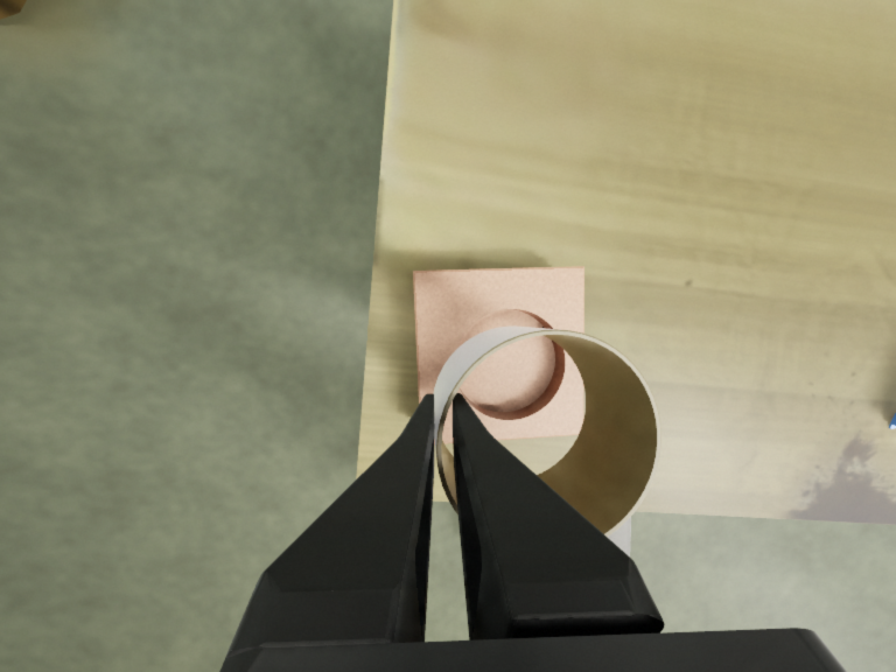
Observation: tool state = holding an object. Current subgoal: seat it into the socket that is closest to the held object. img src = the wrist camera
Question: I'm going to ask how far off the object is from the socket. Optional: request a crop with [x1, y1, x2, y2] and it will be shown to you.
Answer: [350, 260, 660, 570]
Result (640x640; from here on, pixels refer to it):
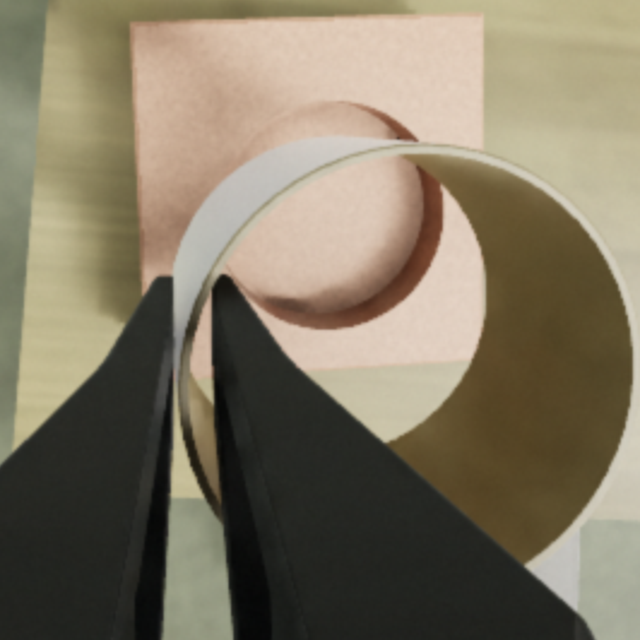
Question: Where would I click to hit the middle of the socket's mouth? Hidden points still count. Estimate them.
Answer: (331, 217)
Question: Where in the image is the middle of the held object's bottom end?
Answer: (334, 300)
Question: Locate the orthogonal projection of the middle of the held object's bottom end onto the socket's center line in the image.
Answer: (409, 268)
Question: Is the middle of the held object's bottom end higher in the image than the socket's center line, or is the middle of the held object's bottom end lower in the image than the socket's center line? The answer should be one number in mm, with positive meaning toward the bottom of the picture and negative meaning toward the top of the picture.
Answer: 8
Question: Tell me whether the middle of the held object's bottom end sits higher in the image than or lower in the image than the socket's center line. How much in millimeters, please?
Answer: 8 mm lower
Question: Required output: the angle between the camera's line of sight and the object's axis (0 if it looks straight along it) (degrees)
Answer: 22.8
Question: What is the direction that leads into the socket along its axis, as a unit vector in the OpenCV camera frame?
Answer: [-0.08, -0.09, 0.99]
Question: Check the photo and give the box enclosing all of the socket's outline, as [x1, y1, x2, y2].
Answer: [216, 100, 443, 329]
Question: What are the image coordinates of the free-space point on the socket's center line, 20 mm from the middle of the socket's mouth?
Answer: (349, 228)
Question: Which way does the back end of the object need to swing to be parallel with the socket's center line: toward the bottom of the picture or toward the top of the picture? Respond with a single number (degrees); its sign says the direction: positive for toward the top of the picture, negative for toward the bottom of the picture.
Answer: -1.8
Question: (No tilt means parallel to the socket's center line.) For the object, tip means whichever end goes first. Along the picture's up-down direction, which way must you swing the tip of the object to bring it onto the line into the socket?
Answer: Upward
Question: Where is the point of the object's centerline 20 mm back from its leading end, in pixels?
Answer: (361, 327)
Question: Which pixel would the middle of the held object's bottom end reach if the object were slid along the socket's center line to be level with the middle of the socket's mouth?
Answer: (279, 239)
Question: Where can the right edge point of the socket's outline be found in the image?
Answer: (443, 215)
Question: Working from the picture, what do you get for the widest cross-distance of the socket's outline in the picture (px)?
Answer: 232
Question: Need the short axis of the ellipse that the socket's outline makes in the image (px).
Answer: 223
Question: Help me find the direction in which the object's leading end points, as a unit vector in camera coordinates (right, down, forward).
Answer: [-0.08, -0.06, 1.00]
